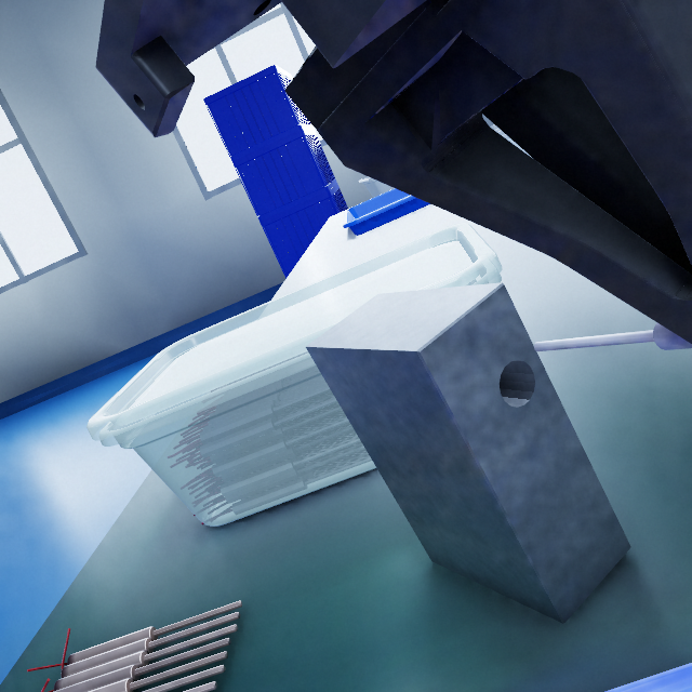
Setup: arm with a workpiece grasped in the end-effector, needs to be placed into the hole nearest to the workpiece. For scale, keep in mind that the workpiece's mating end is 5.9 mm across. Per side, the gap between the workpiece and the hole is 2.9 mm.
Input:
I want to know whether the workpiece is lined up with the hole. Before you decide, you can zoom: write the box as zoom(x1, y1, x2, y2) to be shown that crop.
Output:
zoom(430, 240, 650, 460)
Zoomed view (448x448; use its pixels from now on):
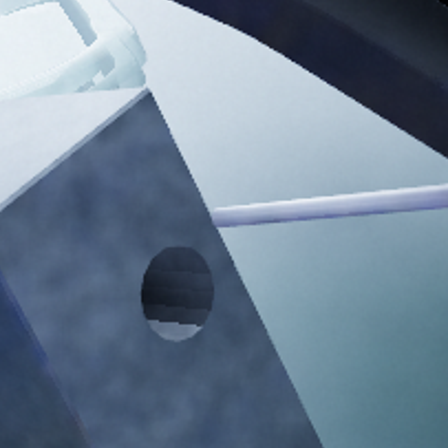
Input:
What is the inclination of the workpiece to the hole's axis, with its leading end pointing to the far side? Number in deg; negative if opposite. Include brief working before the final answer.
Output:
Leading end at [217, 218]
30 mm back along its center line: [421, 200]
If it were straight, that would be at [433, 223]
The difference has a component of 12.5 px to the near side
At about 6.89 px/mm, that's 12.5 / 6.89 = 1.8 mm
Its back end leans asin(1.8 / 30) = 3° that way, so its leading end points to the far side
=> 3
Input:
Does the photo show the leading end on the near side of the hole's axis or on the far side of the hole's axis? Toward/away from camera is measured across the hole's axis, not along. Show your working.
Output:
Leading end at [217, 218], hole at [178, 292]
Gap along the axis ≈ 8.5 mm
Pushed straight in, it lands at [166, 216]
Its miss has a component of 15.2 px to the near side
Scale that way ≈ 6.24 px/mm
Offset = 15.2 / 6.24 = 2.4 mm
=> Near side
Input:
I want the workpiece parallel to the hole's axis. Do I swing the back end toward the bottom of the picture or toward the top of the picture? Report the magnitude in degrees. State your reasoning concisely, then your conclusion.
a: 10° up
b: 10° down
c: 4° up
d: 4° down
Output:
Leading end at [217, 218]
30 mm back along its center line: [421, 200]
If it were straight, that would be at [433, 223]
The difference has a component of 22.0 px toward the top of the picture
At about 10.14 px/mm, that's 22.0 / 10.14 = 2.2 mm
Its back end leans asin(2.2 / 30) = 4° that way, so its leading end points toward the bottom of the picture
=> d
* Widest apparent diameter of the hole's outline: 97 px
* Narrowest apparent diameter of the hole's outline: 73 px
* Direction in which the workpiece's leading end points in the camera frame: [-0.43, 0.06, 0.90]
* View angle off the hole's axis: 42°
